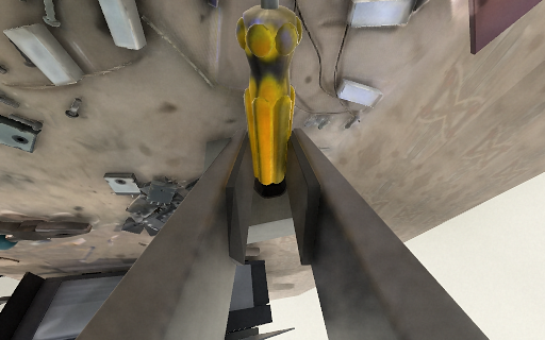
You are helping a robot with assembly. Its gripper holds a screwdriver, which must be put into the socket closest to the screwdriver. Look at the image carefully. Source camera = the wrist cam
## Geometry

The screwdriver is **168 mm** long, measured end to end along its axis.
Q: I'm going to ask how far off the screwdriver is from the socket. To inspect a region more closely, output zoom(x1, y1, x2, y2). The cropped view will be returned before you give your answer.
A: zoom(140, 60, 340, 260)
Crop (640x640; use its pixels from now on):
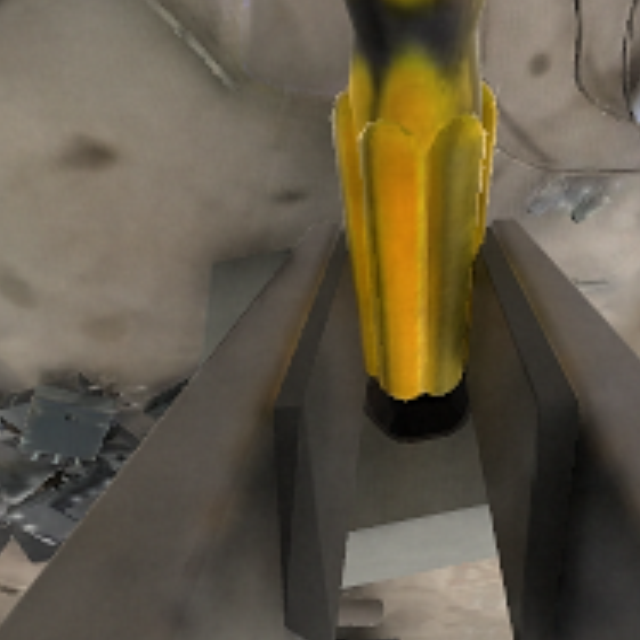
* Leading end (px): (416, 366)
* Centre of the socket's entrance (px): (420, 392)
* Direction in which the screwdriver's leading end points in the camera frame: [-0.01, 0.63, 0.77]
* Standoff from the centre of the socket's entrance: 10.3 mm
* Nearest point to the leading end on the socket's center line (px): (413, 359)

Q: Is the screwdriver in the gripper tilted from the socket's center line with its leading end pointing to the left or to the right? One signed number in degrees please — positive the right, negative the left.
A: -6

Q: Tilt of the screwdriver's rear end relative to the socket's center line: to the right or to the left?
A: Right

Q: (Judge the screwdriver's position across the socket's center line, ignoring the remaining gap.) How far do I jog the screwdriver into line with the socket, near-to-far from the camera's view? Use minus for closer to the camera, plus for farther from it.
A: +1.7 mm

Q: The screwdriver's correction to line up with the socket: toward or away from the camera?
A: Away
